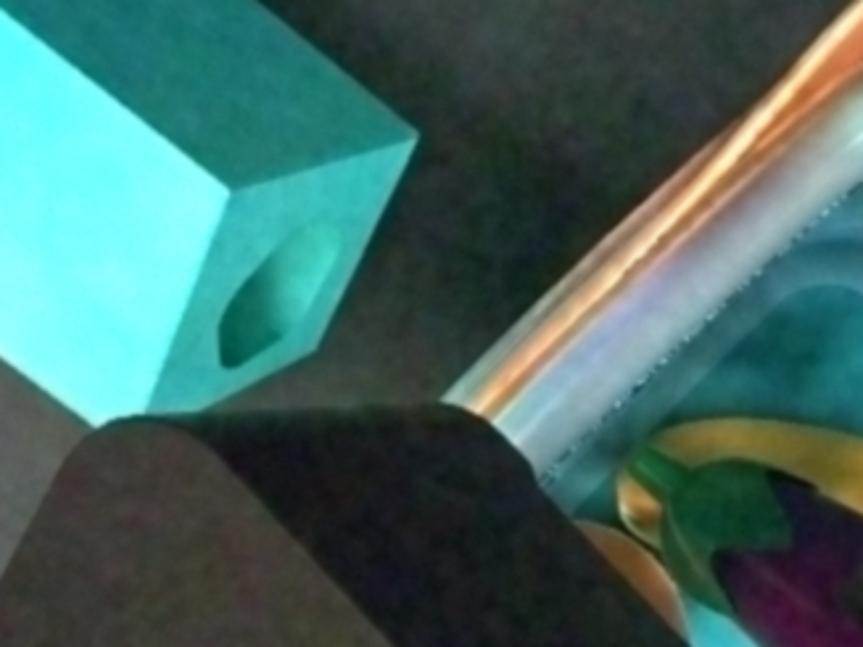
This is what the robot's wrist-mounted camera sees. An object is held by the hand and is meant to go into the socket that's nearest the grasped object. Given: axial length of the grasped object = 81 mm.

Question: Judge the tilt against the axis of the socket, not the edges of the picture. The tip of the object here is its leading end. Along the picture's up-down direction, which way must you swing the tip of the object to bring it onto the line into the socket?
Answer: Upward

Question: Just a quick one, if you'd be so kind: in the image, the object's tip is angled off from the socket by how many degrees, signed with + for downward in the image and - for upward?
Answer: +3°

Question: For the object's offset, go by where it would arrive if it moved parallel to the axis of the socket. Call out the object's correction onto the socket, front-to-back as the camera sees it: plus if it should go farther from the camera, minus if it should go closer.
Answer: +2.2 mm

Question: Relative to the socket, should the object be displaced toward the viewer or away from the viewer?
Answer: Away from the viewer

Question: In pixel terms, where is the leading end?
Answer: (634, 457)

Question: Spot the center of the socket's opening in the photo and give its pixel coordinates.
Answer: (279, 294)

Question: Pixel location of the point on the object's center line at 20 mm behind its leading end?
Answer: (731, 526)

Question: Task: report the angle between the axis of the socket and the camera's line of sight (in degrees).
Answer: 71

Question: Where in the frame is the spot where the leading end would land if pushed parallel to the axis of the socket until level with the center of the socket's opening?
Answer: (332, 217)

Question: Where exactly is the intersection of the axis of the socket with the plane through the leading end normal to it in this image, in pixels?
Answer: (579, 527)
